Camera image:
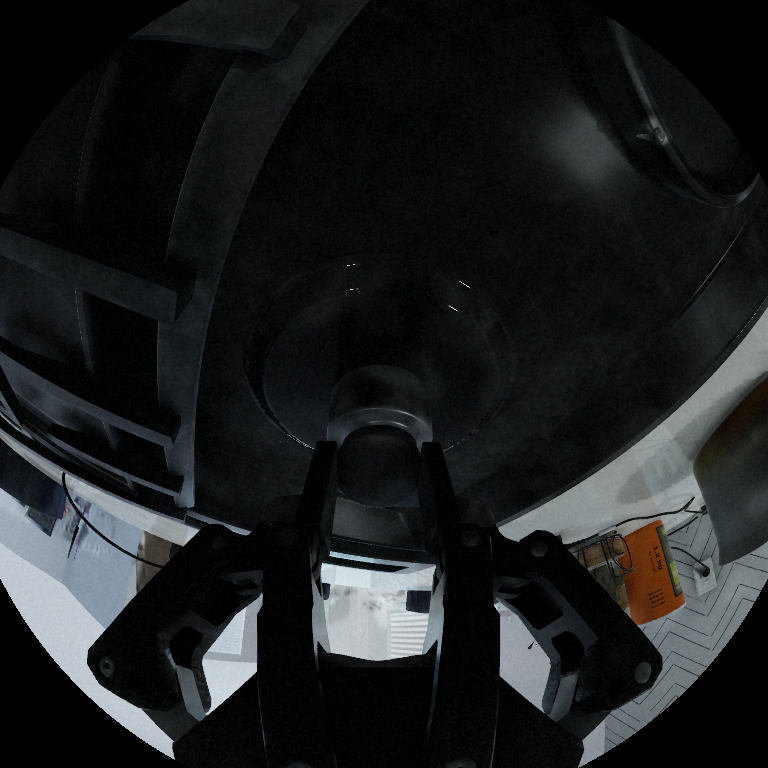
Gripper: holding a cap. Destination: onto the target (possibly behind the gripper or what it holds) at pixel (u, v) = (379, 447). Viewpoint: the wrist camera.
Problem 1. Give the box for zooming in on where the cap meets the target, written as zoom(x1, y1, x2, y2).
zoom(290, 400, 420, 530)
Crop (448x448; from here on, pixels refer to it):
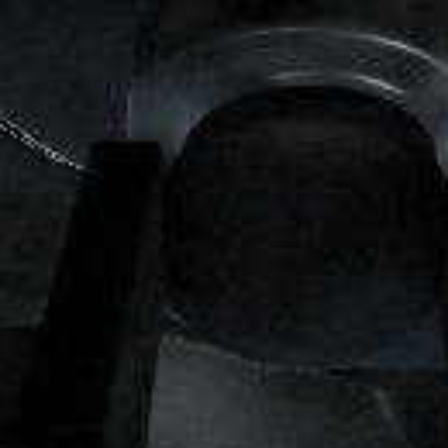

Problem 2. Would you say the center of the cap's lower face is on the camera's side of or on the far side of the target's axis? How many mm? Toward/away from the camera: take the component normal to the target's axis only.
0 mm

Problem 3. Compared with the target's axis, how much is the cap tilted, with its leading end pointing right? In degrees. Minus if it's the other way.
0

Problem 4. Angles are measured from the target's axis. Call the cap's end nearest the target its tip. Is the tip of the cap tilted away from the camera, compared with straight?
Yes

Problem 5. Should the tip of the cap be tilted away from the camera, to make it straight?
No
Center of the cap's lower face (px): x=304, y=228
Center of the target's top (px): x=308, y=164
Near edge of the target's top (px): x=309, y=79
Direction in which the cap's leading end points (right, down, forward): [-0.01, -0.30, 0.96]
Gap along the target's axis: 9 mm
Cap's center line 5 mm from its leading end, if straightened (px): x=304, y=266
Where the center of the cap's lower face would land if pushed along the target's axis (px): x=305, y=163
